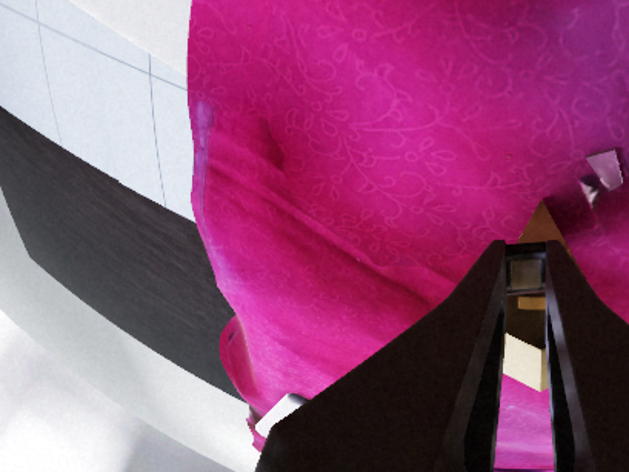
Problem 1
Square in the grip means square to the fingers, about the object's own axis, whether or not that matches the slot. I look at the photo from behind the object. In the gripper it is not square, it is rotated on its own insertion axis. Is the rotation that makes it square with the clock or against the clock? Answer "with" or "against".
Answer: with

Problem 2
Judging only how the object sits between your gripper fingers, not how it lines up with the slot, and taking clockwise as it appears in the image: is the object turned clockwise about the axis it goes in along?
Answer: No

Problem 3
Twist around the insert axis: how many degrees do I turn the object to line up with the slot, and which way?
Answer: 7°, clockwise

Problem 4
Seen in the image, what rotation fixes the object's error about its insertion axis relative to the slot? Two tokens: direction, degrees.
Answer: clockwise 7

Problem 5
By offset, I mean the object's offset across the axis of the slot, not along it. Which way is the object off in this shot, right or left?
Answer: It's off to the left.

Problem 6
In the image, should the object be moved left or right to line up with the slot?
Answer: Right

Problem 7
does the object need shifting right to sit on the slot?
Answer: yes

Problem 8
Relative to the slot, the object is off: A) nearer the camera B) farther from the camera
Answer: B

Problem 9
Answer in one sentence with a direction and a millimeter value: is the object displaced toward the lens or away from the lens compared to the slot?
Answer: It is displaced 2.0 mm away from the lens.

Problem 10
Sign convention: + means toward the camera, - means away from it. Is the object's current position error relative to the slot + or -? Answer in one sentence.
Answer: The error is -.
